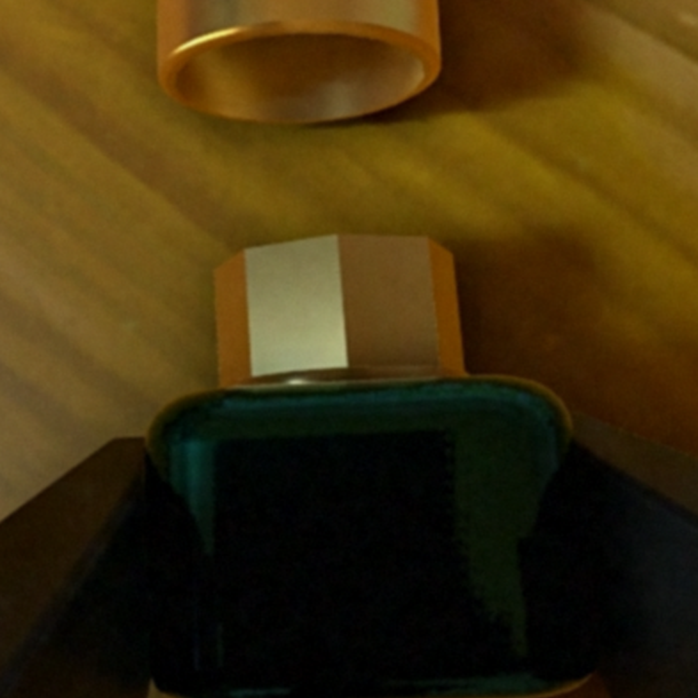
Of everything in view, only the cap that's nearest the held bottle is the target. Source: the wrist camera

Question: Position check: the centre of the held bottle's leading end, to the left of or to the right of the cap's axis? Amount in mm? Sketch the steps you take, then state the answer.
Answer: Leading end at (332, 258), cap at (298, 81)
Gap along the axis ≈ 19.1 mm
Pushed straight in, it lands at (326, 89)
Its miss has a component of 27.6 px to the right
Scale that way ≈ 9.15 px/mm
Offset = 27.6 / 9.15 = 3.0 mm
Final answer: right, 3.0 mm
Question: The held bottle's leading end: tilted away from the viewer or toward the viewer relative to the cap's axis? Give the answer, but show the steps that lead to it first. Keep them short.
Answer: If it were straight, the held bottle would be seen about 79° from end-on
It's seen about 76° from end-on
Its back end leans 79 - 76 = 3° toward the viewer, so its leading end points away from the viewer
Final answer: away
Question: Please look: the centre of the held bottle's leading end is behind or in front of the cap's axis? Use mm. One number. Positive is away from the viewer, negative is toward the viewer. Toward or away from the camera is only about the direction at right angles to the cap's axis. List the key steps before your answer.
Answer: Leading end at (332, 258), cap at (298, 81)
Gap along the axis ≈ 19.1 mm
Pushed straight in, it lands at (326, 89)
Its miss has a component of 9.0 px away from the viewer
Scale that way ≈ 3.15 px/mm
Offset = 9.0 / 3.15 = 2.9 mm
Final answer: 2.9
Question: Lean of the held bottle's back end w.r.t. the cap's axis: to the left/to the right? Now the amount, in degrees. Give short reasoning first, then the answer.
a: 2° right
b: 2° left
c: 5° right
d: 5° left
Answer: Leading end at (332, 258)
30 mm back along its center line: (351, 547)
If it were straight, that would be at (343, 547)
The difference has a component of 8.1 px to the right
At about 9.91 px/mm, that's 8.1 / 9.91 = 0.8 mm
Its back end leans asin(0.8 / 30) = 2° that way, so its leading end points to the left
Final answer: a
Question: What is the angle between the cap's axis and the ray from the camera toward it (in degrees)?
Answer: 70°
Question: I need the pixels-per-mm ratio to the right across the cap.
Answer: 9.2
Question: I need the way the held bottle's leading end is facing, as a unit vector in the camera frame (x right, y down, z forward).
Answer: [-0.04, -0.97, 0.24]
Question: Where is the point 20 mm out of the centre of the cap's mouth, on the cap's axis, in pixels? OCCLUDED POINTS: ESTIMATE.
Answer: (304, 263)
